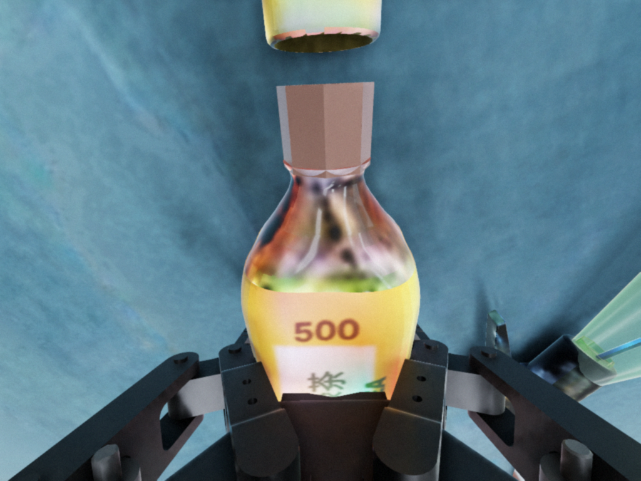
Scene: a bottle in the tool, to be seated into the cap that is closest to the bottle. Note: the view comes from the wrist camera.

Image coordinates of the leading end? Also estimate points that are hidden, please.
(324, 83)

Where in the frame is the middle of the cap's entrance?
(323, 44)

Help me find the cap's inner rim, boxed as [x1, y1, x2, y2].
[274, 33, 372, 52]

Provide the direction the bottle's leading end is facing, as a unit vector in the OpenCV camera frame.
[-0.04, -0.87, -0.50]

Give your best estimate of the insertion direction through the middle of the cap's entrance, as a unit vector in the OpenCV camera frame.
[-0.05, -0.89, -0.45]

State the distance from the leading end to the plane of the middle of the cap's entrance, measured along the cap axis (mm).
10.7 mm

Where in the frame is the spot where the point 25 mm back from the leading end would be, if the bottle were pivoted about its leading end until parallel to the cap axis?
(327, 172)

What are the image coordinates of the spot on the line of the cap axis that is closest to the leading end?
(324, 85)

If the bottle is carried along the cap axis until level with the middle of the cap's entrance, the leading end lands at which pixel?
(323, 37)

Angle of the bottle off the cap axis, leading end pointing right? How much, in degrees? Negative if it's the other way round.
1

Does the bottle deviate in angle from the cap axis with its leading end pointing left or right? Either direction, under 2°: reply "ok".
ok

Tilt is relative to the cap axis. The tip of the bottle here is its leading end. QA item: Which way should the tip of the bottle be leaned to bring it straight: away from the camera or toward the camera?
The tip should be leaned 3° away from the camera.

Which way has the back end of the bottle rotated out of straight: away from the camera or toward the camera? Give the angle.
Away from the camera, 3°

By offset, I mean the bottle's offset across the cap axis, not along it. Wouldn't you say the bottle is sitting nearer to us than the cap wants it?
Yes

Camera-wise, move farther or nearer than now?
Farther
